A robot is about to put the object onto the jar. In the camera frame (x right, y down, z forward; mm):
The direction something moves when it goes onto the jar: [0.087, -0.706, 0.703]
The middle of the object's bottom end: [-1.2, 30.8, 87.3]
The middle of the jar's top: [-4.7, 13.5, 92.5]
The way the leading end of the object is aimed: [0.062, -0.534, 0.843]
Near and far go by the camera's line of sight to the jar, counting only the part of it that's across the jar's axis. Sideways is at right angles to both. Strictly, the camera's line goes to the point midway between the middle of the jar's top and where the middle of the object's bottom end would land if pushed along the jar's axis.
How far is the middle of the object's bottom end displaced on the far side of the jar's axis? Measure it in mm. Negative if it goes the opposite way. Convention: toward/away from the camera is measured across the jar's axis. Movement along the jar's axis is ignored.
+8
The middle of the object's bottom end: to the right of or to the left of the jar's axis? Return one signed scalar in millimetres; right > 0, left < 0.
+6
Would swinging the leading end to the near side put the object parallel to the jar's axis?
Yes
